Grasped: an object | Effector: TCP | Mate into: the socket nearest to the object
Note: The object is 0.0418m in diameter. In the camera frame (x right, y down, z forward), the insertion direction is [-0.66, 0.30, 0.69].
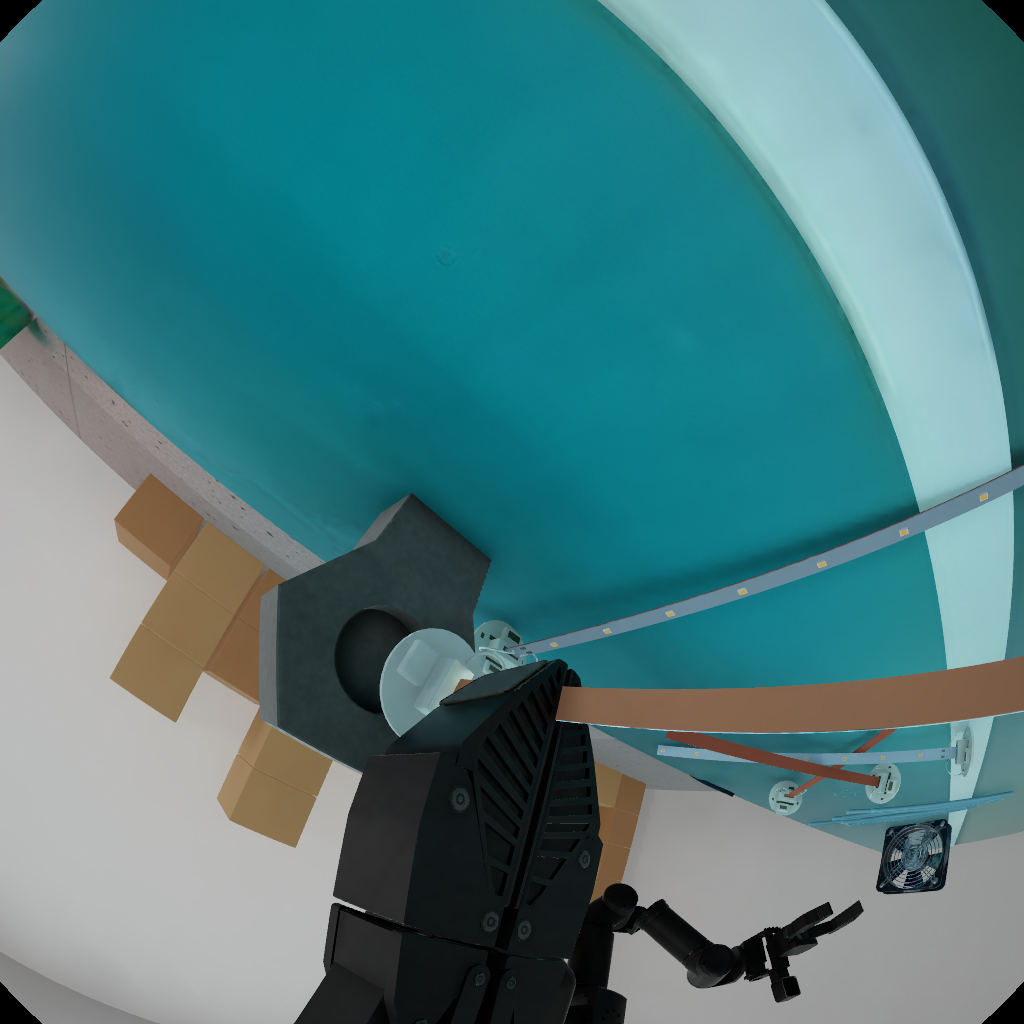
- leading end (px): (432, 688)
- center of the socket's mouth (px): (386, 659)
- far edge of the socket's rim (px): (433, 658)
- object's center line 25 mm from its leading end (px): (479, 694)
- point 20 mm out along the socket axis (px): (411, 657)
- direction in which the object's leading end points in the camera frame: [-0.69, 0.21, 0.69]
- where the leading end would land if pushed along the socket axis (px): (395, 688)
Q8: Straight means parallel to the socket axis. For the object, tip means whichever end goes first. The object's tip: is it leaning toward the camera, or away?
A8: toward
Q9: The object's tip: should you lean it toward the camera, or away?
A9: away
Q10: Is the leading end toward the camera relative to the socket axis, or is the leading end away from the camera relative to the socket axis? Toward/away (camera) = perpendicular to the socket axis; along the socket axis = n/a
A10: away
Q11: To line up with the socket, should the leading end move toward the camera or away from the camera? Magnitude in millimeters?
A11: toward, 3.0 mm
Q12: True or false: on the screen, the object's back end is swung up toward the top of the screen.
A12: False
